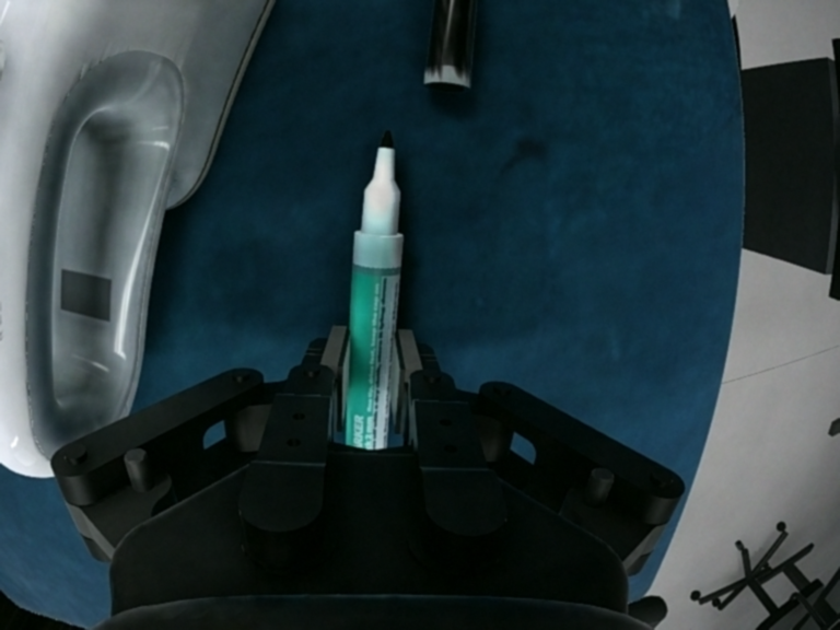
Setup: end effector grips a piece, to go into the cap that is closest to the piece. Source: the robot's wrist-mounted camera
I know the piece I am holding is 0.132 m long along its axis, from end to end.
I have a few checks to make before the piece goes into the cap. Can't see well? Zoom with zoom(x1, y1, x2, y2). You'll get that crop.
zoom(290, 20, 520, 250)
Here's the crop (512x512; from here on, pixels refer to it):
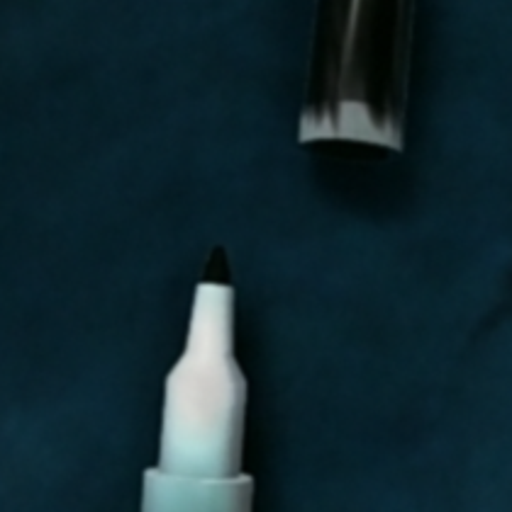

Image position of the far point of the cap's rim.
(346, 159)

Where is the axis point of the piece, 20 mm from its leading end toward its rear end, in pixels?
(206, 380)

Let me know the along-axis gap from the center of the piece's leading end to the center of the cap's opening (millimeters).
18

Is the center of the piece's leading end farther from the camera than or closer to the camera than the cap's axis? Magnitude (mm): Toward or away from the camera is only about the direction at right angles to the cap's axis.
6 mm closer

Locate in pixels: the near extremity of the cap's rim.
(353, 142)

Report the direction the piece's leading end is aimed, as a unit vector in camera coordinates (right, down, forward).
[0.09, -0.95, -0.29]

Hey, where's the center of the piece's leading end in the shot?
(219, 246)

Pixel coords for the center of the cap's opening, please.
(349, 151)

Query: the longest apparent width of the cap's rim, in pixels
82

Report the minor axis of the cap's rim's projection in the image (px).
17

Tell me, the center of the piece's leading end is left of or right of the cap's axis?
left

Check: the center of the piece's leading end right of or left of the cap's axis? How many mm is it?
18 mm left

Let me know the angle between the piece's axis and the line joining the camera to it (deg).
83

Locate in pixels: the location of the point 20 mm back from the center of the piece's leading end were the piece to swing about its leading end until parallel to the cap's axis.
(206, 380)

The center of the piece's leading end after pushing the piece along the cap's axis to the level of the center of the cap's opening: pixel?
(231, 131)

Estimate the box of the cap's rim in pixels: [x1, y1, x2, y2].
[308, 141, 390, 161]

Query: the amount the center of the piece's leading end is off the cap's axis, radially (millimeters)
19
